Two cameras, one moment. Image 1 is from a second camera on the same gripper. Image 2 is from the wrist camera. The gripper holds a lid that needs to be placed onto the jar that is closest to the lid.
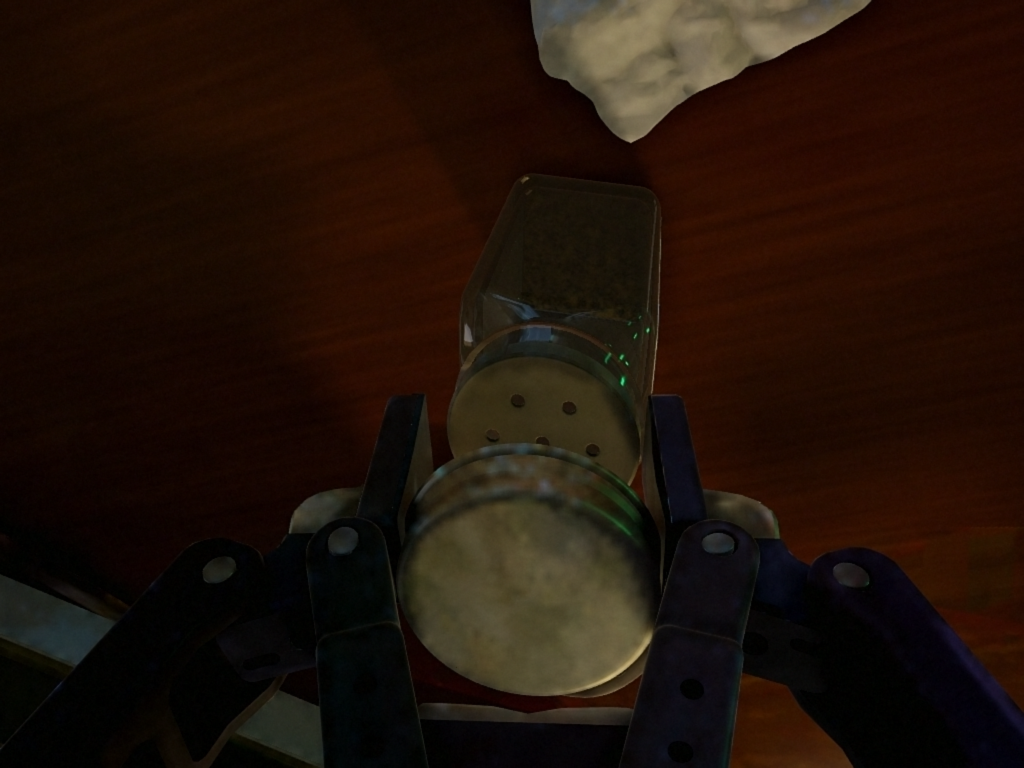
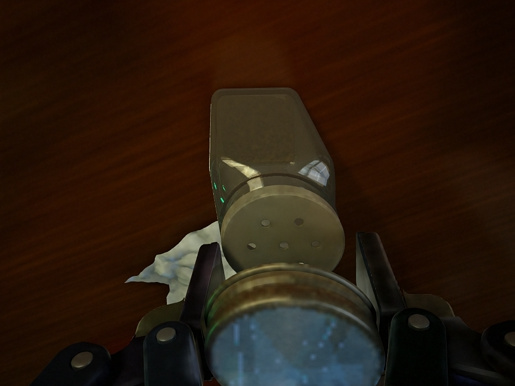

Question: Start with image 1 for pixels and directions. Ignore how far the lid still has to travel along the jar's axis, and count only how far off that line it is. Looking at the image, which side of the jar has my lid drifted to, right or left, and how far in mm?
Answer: Right, 2 mm

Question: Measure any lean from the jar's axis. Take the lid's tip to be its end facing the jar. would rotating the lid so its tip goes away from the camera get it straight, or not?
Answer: no

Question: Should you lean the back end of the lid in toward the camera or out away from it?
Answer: away

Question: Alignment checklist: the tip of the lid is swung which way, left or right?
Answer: left

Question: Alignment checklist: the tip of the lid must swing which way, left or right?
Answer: right
